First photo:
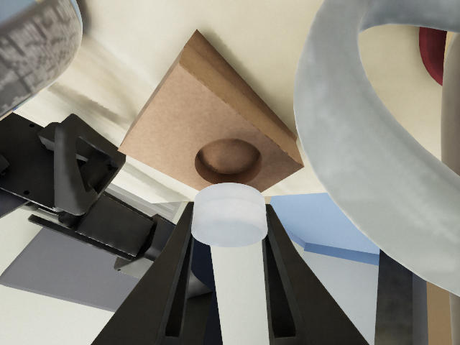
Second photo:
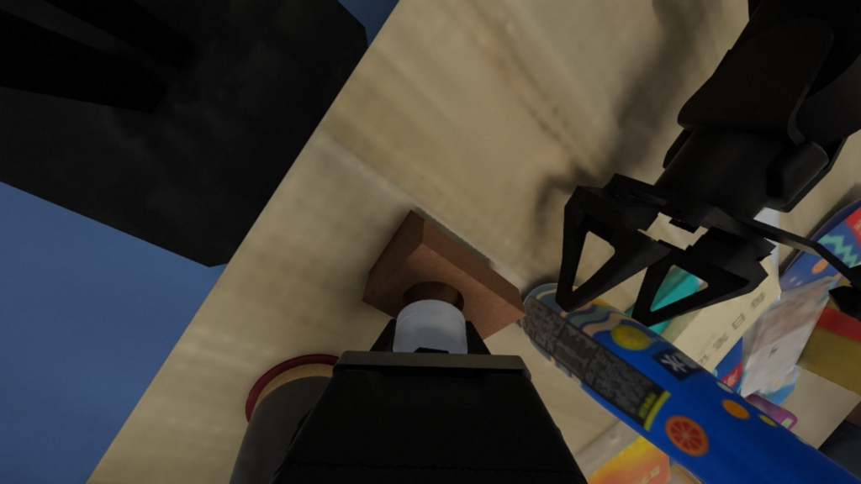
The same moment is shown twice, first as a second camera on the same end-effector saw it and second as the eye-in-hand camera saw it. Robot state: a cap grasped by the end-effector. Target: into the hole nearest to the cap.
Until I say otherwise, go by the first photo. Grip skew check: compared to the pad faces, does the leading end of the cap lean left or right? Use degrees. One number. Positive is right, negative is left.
0
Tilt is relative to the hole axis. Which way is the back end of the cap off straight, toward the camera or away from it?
Away from the camera, by 4°.
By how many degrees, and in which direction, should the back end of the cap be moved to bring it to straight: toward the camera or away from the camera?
4°, toward the camera
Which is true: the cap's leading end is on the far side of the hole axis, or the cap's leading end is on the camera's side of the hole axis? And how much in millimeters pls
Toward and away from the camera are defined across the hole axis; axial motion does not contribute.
far side, 8.2 mm
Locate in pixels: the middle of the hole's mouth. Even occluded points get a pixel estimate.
(228, 165)
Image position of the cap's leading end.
(229, 202)
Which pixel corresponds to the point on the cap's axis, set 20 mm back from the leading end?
(229, 235)
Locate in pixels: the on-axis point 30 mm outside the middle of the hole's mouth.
(229, 205)
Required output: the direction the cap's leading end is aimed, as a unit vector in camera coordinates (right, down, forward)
[0.00, -0.78, 0.62]
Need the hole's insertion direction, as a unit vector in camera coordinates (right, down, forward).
[-0.01, -0.74, 0.68]
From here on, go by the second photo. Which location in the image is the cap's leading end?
(430, 323)
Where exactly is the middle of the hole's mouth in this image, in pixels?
(432, 303)
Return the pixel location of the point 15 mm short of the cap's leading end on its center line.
(430, 345)
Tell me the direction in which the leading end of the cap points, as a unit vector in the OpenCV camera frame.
[0.02, -0.54, 0.84]
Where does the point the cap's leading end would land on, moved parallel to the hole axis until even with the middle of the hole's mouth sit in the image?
(431, 295)
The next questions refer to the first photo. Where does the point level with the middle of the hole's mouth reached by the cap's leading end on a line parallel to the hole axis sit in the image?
(229, 173)
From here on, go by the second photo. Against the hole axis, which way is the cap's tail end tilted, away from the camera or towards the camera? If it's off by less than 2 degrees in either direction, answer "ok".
towards
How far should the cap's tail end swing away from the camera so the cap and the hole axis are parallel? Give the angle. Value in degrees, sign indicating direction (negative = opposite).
4
